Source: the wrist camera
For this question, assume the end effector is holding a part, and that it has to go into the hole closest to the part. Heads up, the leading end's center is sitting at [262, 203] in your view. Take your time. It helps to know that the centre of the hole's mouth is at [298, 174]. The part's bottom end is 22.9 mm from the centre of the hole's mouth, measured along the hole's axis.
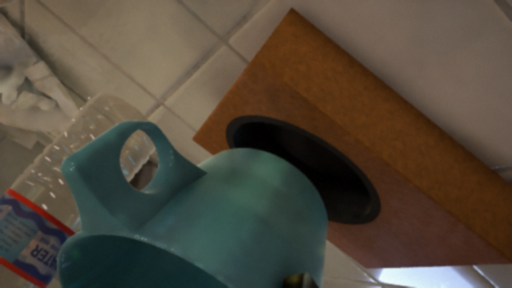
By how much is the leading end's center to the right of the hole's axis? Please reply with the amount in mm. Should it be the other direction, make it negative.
-7
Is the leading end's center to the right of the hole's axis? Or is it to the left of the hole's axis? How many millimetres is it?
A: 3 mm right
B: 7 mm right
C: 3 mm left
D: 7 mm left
D
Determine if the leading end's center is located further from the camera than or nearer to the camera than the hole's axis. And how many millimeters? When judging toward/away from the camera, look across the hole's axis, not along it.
nearer, 4 mm
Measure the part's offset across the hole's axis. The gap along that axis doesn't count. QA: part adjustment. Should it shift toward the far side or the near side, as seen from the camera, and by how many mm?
Far side, 4 mm
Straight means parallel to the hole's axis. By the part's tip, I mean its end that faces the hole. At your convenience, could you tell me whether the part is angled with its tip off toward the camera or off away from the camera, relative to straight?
Away
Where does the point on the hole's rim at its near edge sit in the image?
[318, 143]
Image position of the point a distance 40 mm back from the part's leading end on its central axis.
[220, 269]
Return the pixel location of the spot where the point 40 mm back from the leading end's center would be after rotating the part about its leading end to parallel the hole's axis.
[213, 282]
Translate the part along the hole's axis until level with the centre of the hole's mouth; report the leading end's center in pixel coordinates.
[287, 163]
